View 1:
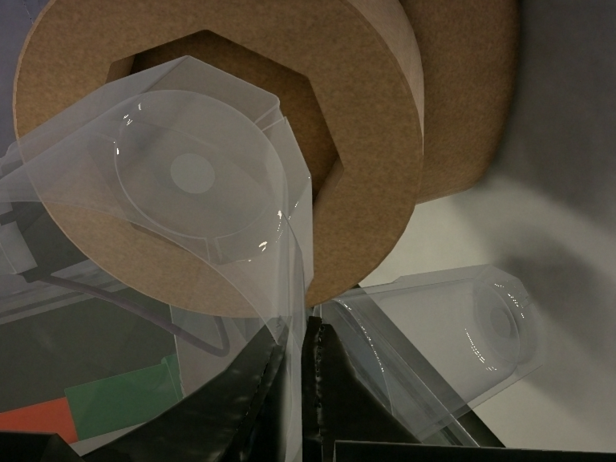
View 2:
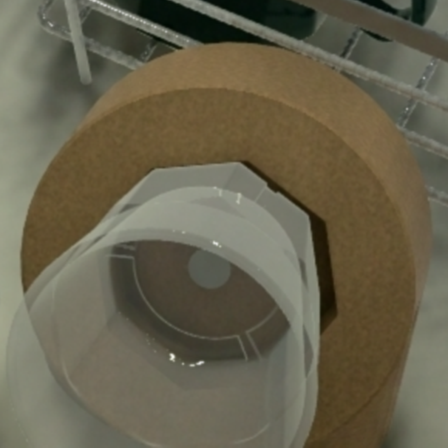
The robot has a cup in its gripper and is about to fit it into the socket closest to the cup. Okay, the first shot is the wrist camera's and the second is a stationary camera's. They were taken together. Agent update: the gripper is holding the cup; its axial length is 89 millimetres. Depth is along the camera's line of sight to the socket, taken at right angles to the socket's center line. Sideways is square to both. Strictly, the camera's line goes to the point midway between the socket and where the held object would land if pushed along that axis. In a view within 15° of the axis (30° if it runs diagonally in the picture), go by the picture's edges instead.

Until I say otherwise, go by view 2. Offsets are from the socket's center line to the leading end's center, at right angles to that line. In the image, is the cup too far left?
Yes
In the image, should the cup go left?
No
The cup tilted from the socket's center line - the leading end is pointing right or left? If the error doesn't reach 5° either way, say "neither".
neither
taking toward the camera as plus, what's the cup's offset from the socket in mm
+4.1 mm
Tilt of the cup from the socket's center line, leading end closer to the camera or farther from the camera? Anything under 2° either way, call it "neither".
neither
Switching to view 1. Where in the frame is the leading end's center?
(195, 167)
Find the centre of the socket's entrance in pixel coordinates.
(213, 158)
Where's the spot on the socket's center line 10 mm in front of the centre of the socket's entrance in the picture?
(204, 175)
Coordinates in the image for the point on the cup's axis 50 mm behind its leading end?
(143, 268)
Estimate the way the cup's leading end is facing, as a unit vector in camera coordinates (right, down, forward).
[0.11, -0.53, 0.84]
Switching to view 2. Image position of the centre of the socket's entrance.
(215, 277)
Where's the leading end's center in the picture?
(211, 263)
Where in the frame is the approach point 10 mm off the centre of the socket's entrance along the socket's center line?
(209, 288)
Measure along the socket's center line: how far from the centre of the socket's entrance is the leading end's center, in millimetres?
2.4 mm
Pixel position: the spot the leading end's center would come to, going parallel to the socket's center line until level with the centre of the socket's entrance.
(212, 261)
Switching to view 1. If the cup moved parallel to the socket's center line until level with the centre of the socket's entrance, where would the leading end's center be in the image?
(198, 163)
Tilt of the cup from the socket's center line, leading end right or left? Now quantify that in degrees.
Left, 1°
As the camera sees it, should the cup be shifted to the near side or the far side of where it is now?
the near side
